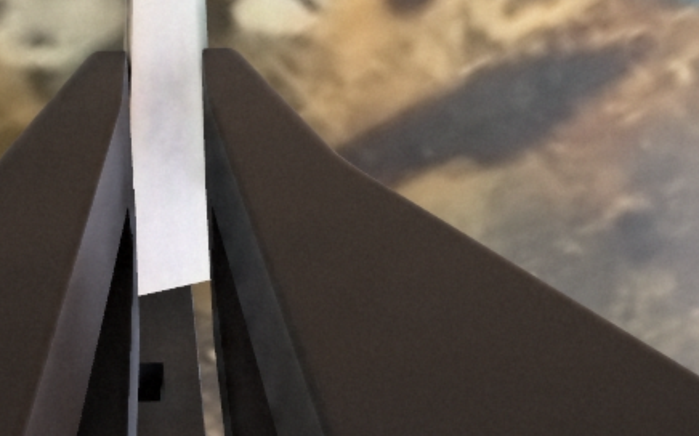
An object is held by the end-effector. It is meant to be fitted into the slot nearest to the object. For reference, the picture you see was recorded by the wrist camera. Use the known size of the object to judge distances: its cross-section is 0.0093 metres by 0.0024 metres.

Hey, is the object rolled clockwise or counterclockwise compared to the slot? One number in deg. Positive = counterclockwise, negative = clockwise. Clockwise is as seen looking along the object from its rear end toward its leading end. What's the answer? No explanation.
15
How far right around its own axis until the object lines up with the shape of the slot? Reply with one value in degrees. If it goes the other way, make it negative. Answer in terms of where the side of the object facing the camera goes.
-15
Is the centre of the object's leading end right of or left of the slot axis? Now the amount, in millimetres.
right, 5.8 mm
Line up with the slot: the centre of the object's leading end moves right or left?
left
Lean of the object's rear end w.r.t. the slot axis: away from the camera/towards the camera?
away
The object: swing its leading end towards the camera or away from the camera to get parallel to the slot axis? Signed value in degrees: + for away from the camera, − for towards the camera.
13
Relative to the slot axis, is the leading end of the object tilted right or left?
right
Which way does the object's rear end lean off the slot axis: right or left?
left
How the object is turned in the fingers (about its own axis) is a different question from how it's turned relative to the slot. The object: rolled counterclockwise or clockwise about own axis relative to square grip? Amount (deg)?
counterclockwise, 17 deg
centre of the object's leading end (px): (170, 283)
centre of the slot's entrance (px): (105, 382)
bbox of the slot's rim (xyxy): [44, 362, 165, 402]
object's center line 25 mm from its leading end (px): (164, 39)
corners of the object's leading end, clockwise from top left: (120, 285), (211, 268), (219, 280), (127, 298)
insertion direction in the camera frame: [-0.12, 0.73, 0.67]
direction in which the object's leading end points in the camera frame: [-0.03, 0.87, 0.50]
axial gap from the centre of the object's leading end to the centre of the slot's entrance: 15.1 mm
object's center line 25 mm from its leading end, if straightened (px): (187, 71)
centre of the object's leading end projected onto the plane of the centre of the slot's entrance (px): (161, 387)
